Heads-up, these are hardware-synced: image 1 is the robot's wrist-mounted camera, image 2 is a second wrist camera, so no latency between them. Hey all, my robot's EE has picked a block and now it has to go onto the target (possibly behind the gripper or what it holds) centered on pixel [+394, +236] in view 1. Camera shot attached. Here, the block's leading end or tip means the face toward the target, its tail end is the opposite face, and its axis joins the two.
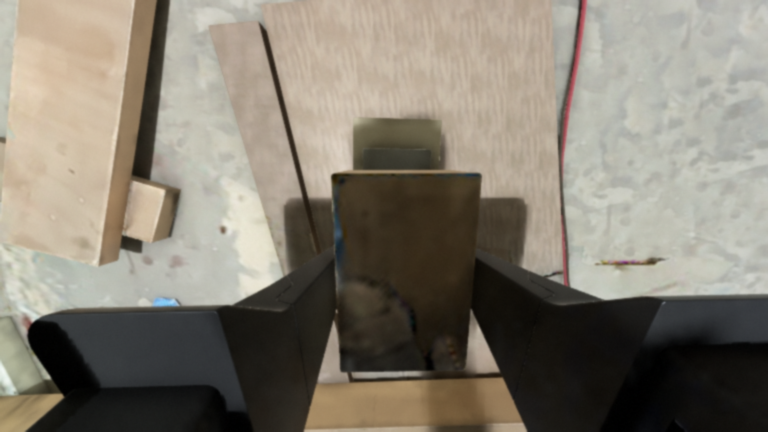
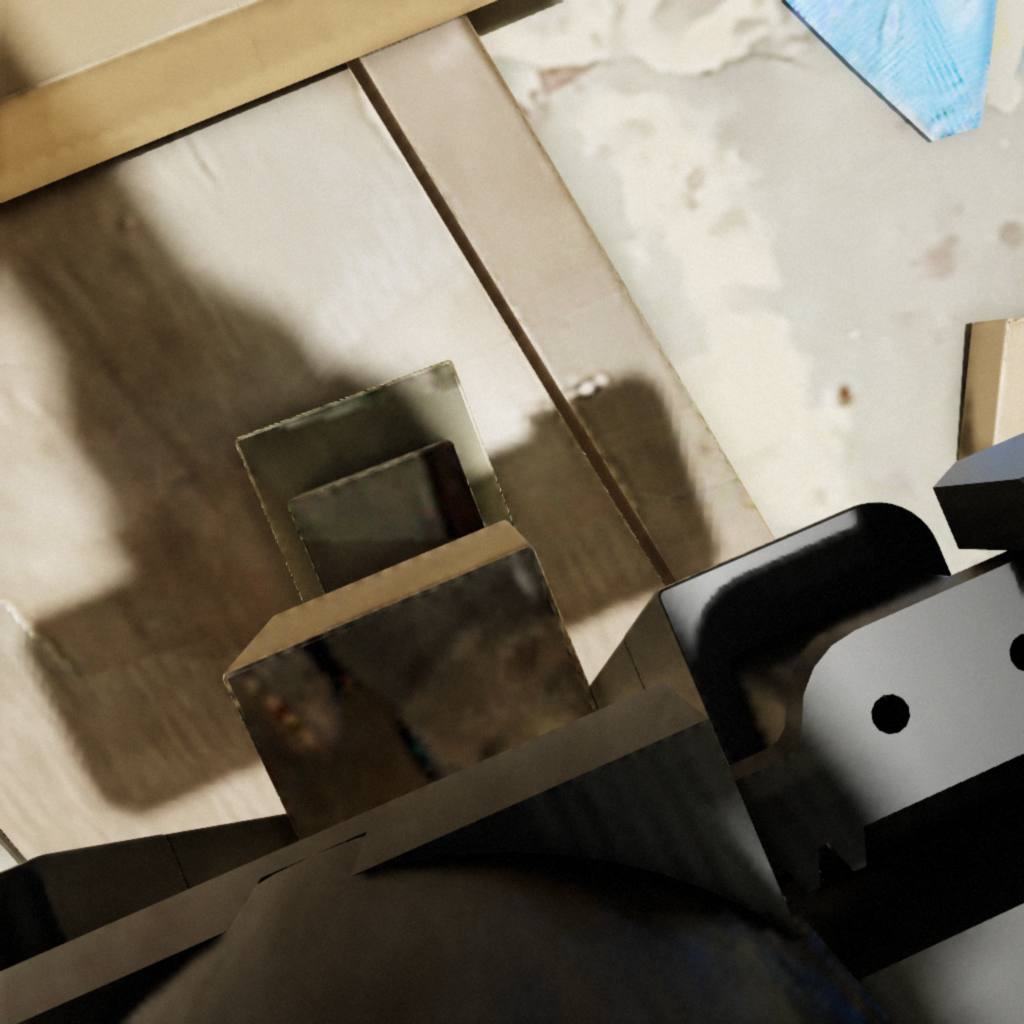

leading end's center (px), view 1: (397, 247)
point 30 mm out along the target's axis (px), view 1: (397, 251)
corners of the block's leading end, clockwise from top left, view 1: (345, 170), (450, 169), (442, 314), (350, 315)
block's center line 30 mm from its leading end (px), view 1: (403, 273)
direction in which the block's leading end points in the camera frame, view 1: [-0.02, -0.21, 0.98]
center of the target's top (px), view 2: (452, 677)
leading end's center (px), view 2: (465, 739)
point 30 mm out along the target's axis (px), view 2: (458, 723)
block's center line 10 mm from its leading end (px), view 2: (467, 760)
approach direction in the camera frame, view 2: [-0.12, -0.11, 0.99]
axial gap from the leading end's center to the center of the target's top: 31.7 mm
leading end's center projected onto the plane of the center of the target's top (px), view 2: (457, 687)
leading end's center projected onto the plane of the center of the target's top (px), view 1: (394, 231)
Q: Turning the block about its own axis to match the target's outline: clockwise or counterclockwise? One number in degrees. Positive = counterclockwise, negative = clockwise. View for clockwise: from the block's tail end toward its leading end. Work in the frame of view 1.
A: -1
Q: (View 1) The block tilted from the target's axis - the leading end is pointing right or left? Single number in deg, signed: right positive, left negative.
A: 0
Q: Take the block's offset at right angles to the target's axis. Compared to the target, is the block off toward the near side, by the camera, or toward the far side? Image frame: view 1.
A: Toward the near side, 3.0 mm.
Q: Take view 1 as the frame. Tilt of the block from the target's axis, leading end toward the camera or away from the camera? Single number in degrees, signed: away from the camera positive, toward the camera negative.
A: -1
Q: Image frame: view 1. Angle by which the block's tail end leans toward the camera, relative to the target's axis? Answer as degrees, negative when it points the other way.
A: -1
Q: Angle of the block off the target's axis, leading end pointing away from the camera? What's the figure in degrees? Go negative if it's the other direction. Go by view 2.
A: 1
